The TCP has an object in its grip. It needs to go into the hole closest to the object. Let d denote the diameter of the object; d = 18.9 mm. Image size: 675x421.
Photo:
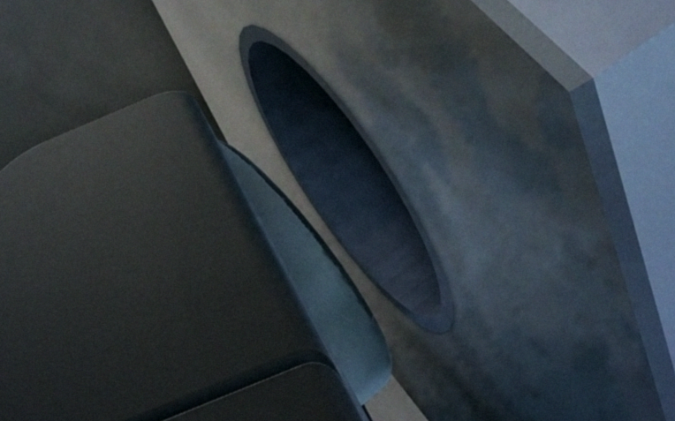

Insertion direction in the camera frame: [0.81, -0.53, 0.25]
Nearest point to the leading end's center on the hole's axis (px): (277, 223)
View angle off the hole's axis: 77°
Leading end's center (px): (299, 256)
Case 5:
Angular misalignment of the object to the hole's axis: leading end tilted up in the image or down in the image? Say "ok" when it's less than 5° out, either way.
ok
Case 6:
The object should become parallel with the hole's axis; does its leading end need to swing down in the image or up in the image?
Down
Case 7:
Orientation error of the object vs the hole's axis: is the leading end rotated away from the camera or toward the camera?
Away
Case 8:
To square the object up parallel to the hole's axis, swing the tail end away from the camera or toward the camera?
Away
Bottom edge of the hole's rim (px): (430, 318)
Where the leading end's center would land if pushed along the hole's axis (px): (360, 214)
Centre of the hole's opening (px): (339, 182)
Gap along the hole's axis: 4.8 mm
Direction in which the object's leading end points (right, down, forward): [0.76, -0.58, 0.28]
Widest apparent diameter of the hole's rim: 329 px
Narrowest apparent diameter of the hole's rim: 77 px
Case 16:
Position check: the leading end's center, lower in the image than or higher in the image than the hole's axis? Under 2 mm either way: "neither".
Lower
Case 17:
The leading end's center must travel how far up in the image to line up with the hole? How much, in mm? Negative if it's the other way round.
+2.5
